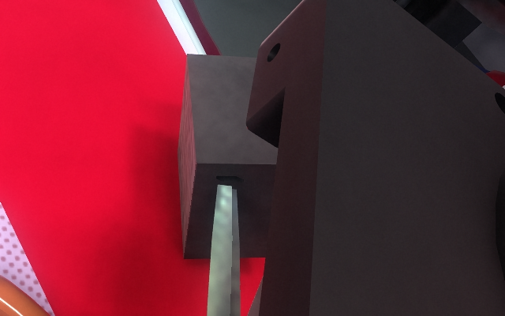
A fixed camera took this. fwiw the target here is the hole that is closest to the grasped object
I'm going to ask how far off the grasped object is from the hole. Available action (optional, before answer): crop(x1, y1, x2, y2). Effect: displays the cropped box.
crop(150, 150, 280, 280)
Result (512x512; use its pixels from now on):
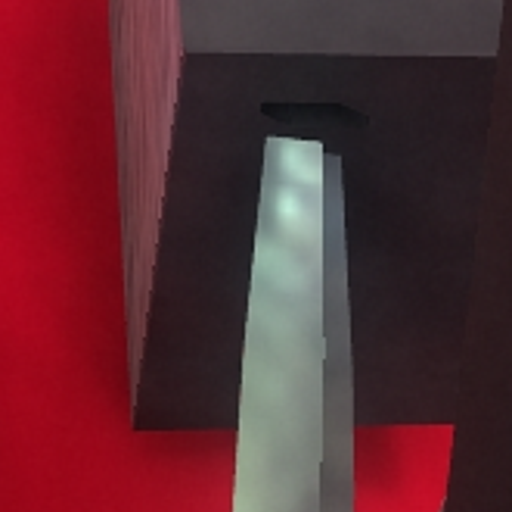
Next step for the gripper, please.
Tilt the grasped object's tail end 6° right and 7° to the far side, pivoting on its leading end. Move the grasped object 1.5 mm right and 1.7 mm to the far side. Then push it straight in.
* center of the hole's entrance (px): (315, 114)
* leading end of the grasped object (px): (303, 147)
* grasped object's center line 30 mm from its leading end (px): (296, 411)
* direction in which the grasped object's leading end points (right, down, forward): [-0.02, -0.64, 0.77]
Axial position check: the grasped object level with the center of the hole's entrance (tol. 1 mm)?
no
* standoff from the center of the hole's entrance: 5.0 mm
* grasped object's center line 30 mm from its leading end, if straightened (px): (341, 437)
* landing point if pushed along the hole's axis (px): (297, 105)
